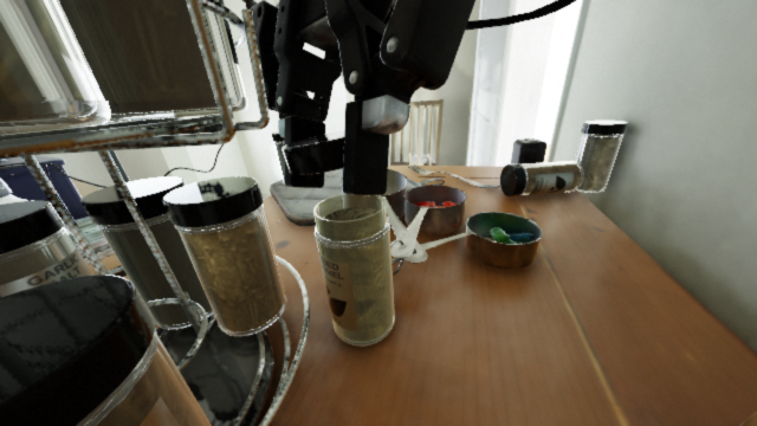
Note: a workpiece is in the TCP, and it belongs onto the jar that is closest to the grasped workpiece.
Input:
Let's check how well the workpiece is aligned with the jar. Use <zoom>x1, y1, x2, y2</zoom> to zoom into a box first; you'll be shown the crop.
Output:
<zoom>250, 90, 410, 250</zoom>
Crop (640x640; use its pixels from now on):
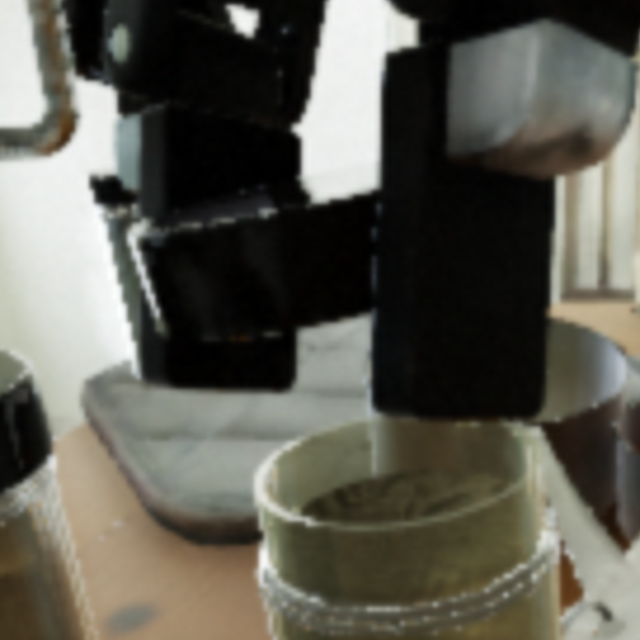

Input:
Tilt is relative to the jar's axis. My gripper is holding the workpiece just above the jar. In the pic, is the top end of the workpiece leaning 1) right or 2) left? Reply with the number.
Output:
2

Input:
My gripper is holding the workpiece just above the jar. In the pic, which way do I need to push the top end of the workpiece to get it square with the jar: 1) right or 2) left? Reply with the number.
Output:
1

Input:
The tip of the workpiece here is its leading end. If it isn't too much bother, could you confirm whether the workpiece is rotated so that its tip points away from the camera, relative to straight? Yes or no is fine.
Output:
No

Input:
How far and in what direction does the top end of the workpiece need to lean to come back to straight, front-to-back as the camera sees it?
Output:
3° toward the camera

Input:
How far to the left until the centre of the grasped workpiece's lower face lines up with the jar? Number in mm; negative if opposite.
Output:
-5.1
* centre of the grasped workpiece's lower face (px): (336, 285)
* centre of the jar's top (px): (398, 462)
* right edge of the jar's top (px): (540, 444)
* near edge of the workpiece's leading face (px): (336, 323)
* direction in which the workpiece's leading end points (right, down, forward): [0.19, 0.90, 0.39]
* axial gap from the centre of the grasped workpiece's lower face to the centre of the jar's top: 25.7 mm
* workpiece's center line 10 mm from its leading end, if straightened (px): (324, 205)
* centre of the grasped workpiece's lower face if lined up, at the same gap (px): (375, 279)
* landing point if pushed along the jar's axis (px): (363, 469)
